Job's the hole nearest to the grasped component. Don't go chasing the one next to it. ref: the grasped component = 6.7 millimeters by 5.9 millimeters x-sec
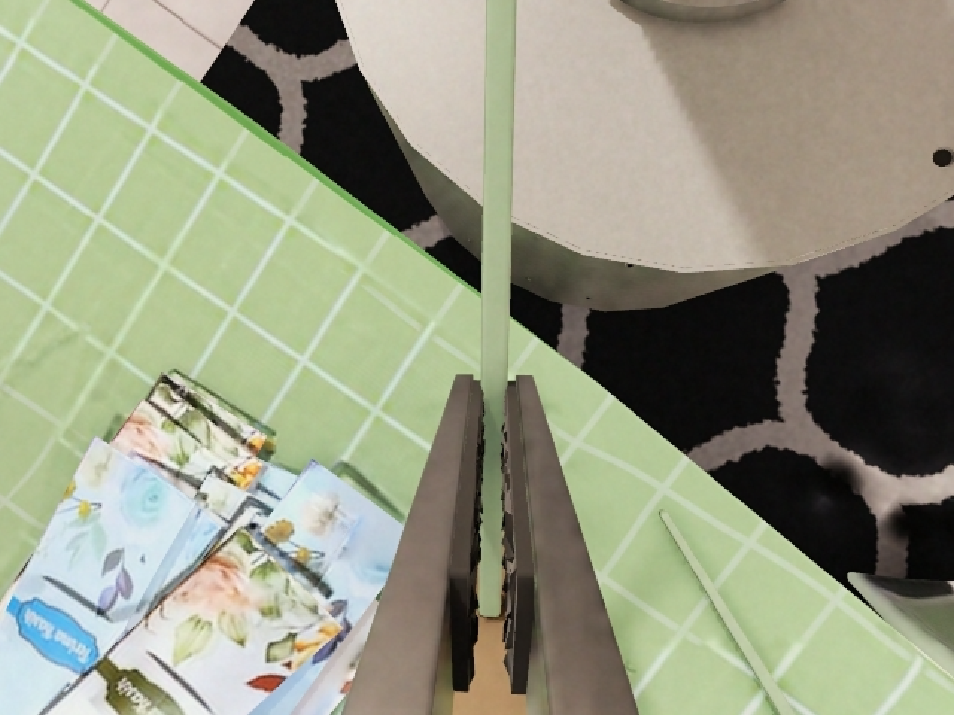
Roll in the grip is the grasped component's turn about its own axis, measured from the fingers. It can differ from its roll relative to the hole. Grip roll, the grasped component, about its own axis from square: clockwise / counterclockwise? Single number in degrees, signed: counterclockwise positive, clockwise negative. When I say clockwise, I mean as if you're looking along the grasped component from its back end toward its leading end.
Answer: -0.1
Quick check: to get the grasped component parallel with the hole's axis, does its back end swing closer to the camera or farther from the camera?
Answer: Closer
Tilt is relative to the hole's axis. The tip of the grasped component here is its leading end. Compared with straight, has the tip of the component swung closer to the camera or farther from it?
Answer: closer
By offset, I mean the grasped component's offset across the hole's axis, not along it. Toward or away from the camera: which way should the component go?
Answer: Away from the camera
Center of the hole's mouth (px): x=491, y=605
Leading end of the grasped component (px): x=489, y=608
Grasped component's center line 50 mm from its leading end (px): x=492, y=487
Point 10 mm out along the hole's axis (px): x=488, y=586
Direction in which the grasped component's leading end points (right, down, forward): [0.00, 0.89, 0.45]
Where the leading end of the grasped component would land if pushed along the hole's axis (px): x=490, y=613
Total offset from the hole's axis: 3 mm
